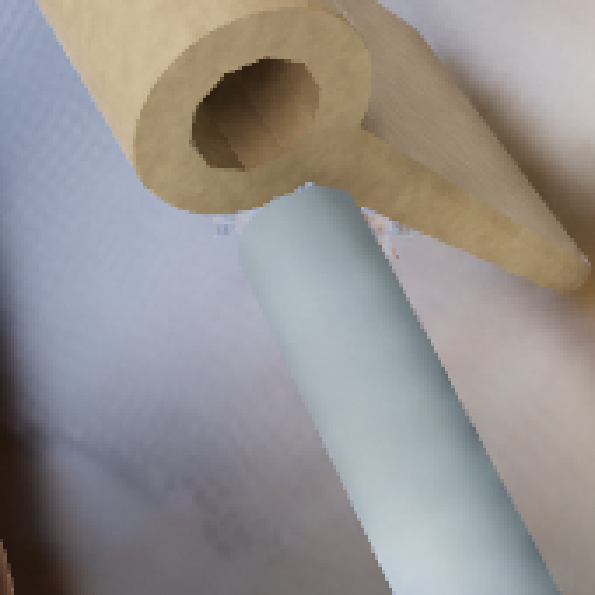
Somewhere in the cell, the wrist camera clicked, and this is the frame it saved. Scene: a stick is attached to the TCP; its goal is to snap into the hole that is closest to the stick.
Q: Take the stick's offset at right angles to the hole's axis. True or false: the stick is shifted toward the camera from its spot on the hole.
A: False

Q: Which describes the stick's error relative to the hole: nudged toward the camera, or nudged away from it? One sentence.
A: It's nudged away from the camera.

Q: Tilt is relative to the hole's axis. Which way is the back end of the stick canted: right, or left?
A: It's canted left.

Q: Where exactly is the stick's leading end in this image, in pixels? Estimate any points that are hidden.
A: (299, 233)

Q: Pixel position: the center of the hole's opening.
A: (255, 115)

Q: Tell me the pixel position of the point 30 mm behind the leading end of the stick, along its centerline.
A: (419, 475)

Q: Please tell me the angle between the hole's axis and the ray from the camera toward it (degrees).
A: 48 degrees

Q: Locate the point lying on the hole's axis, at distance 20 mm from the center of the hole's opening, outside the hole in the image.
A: (347, 256)

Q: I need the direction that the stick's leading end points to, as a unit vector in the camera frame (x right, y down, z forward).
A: [-0.39, -0.78, 0.49]

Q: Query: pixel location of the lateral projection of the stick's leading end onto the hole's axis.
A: (295, 176)

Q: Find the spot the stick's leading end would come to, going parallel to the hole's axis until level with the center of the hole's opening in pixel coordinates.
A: (261, 173)
